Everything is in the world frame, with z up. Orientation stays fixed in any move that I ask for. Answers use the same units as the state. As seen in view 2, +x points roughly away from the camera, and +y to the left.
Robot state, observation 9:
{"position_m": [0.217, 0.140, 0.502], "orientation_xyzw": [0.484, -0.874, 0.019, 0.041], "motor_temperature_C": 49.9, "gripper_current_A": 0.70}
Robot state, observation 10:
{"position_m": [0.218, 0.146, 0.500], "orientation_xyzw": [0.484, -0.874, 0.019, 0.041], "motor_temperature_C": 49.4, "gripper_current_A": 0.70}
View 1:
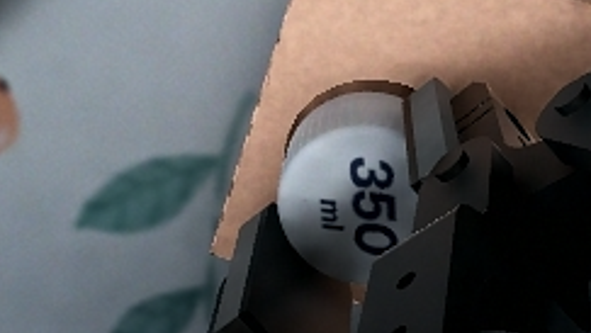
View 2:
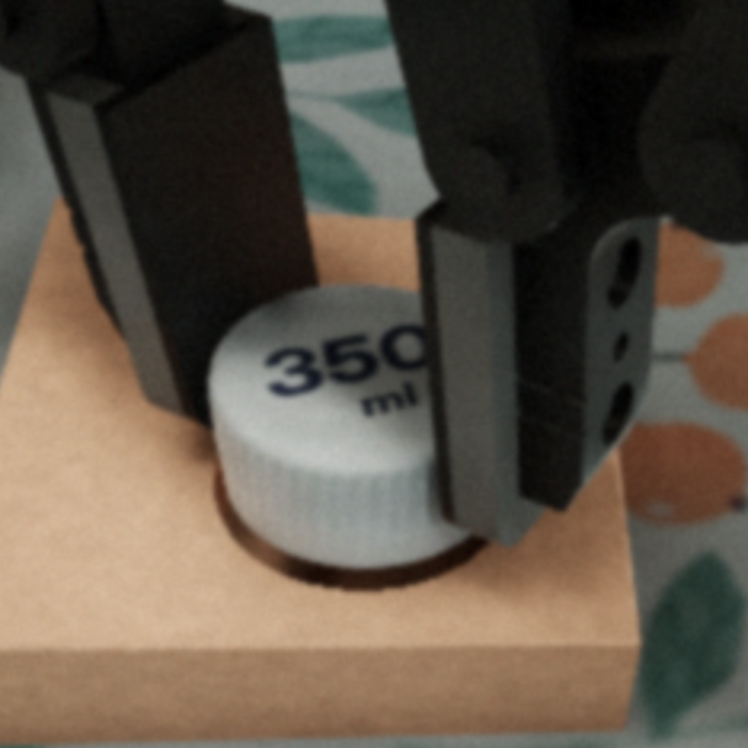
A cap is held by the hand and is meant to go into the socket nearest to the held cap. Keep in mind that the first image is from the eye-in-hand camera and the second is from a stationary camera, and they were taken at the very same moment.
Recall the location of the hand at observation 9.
[0.217, 0.140, 0.502]
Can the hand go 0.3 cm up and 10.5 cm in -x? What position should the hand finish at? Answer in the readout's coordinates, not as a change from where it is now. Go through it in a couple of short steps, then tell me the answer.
Now at [0.218, 0.146, 0.500]
Move by [-0.105, 0.000, 0.003]
x: 0.218 - 0.105 = 0.113
y: 0.146 + 0.000 = 0.146
z: 0.500 + 0.003 = 0.503
Answer: [0.113, 0.146, 0.503]
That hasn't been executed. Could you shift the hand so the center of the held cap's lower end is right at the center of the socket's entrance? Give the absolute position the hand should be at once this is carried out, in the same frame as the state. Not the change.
[0.219, 0.146, 0.498]
